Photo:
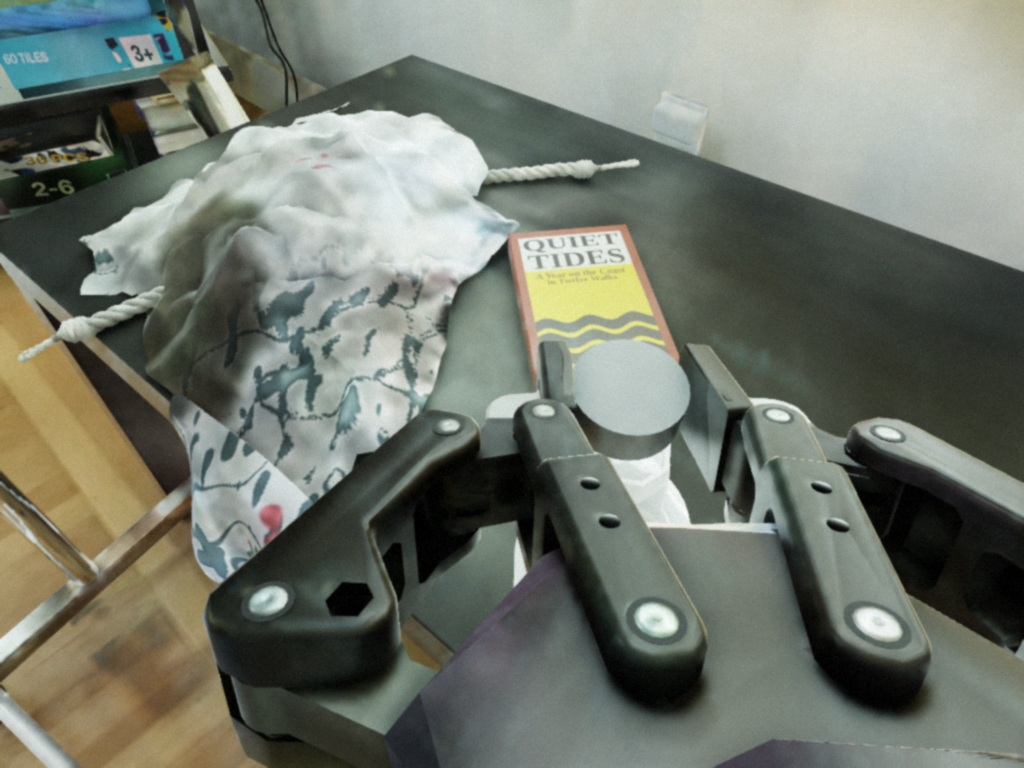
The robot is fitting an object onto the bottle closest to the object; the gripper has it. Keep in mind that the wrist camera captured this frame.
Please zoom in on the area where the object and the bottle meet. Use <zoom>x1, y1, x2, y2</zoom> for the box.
<zoom>520, 350, 700, 530</zoom>
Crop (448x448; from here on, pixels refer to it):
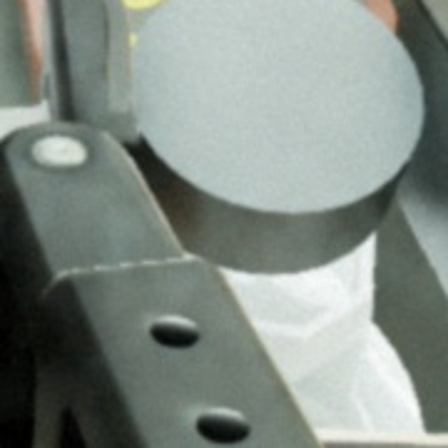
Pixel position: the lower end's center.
[255, 153]
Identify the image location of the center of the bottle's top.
[268, 245]
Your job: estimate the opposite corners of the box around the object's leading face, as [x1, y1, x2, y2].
[116, 42, 394, 275]
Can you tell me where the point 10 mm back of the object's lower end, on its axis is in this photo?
[271, 98]
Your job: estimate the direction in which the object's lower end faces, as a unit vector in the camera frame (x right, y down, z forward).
[-0.01, 0.59, 0.81]
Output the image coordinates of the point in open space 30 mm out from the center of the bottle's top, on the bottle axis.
[313, 57]
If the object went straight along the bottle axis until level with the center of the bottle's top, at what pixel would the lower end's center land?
[240, 221]
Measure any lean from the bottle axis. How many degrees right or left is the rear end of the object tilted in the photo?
2.1° right.
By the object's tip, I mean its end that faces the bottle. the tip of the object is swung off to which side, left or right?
left
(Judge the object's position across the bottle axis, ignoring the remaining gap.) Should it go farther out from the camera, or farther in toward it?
Farther in toward the camera, 2.3 mm.
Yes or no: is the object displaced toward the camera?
No
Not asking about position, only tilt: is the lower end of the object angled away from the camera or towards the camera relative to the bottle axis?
away
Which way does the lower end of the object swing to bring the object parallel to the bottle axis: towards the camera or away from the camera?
towards
